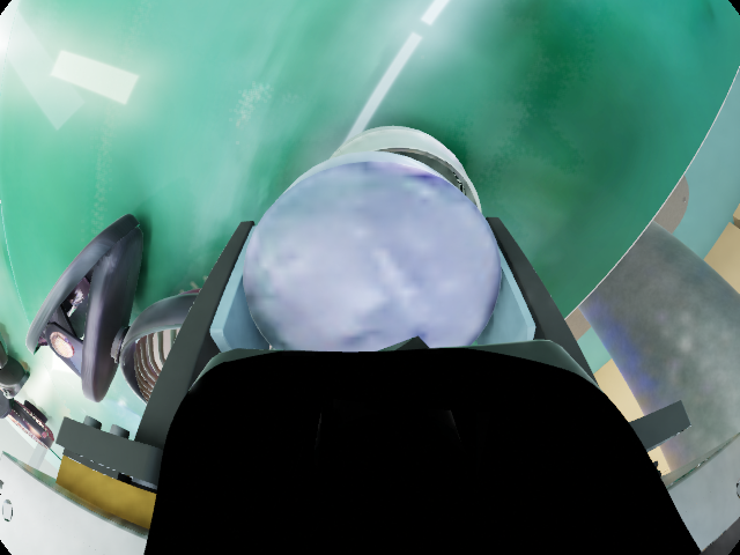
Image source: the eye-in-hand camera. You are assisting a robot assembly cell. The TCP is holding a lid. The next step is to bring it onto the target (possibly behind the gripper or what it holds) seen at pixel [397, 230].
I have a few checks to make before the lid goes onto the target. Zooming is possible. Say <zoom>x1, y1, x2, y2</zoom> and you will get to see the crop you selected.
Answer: <zoom>170, 0, 590, 420</zoom>
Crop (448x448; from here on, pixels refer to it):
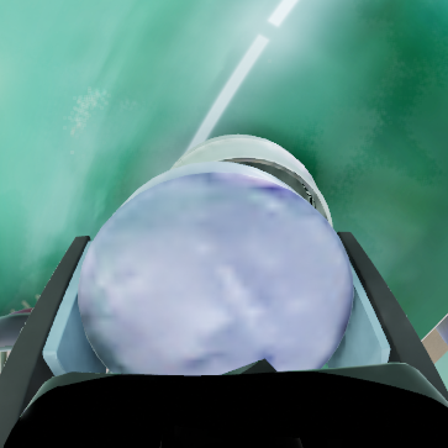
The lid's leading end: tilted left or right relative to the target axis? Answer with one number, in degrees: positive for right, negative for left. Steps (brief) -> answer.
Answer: Leading end at (215, 279)
20 mm back along its center line: (217, 321)
If it were straight, that would be at (214, 327)
The difference has a component of 3.3 px right
At about 4.63 px/mm, that's 3.3 / 4.63 = 0.7 mm
Its rear end leans asin(0.7 / 20) = 2° that way, so its leading end points left
Answer: -2
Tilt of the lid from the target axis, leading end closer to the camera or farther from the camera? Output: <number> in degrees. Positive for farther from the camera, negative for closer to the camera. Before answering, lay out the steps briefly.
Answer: If it were straight, the lid would be seen about 31° from end-on
It's seen about 27° from end-on
Its rear end leans 31 - 27 = 4° closer to the camera, so its leading end points farther from the camera
Answer: +4
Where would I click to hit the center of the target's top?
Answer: (243, 245)
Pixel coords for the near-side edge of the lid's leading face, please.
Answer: (202, 161)
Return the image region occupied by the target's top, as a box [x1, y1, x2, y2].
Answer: [150, 153, 332, 319]
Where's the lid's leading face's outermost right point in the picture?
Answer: (327, 269)
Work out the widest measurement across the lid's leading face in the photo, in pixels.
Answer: 227
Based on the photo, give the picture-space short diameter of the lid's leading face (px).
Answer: 204
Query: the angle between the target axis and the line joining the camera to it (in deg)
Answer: 26
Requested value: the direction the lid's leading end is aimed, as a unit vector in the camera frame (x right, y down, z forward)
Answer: [-0.02, -0.49, 0.87]
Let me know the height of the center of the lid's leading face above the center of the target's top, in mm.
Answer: 17.8
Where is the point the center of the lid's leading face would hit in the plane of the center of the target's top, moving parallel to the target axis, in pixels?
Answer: (215, 249)
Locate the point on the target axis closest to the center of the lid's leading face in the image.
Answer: (248, 275)
